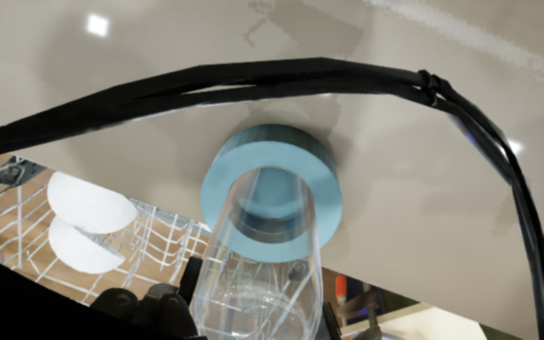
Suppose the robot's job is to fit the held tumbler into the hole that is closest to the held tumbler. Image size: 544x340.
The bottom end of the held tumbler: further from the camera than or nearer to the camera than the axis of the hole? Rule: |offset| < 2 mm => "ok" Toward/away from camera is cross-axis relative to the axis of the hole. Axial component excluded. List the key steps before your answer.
Leading end at [271, 201], hole at [270, 207]
Gap along the axis ≈ 3.6 mm
Pushed straight in, it lands at [271, 199]
Its miss has a component of 8.7 px nearer to the camera
Scale that way ≈ 1.06 px/mm
Offset = 8.7 / 1.06 = 8.2 mm
Final answer: nearer

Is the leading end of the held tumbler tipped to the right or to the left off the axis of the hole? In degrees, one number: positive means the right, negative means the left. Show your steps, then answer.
Leading end at [271, 201]
50 mm back along its center line: [264, 245]
If it were straight, that would be at [264, 242]
The difference has a component of 0.7 px to the right
At about 1.54 px/mm, that's 0.7 / 1.54 = 0.5 mm
Its tail end leans asin(0.5 / 50) = 1° that way, so its leading end points to the left
Final answer: -1

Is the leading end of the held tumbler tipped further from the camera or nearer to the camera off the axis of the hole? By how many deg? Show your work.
Leading end at [271, 201]
50 mm back along its center line: [264, 245]
If it were straight, that would be at [264, 242]
The difference has a component of 3.0 px further from the camera
At about 1.21 px/mm, that's 3.0 / 1.21 = 2.5 mm
Its tail end leans asin(2.5 / 50) = 3° that way, so its leading end points nearer to the camera
Final answer: nearer, 3 degrees

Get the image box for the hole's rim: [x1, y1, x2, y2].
[225, 167, 315, 243]

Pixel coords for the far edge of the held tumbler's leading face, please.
[266, 233]

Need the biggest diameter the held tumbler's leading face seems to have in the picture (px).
84 px

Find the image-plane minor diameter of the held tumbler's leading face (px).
69 px

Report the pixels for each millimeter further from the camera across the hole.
1.0

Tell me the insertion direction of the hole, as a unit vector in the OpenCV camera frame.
[0.08, -0.45, 0.89]

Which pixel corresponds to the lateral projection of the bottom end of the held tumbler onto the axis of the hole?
[269, 210]

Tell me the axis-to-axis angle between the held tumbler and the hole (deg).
3 degrees
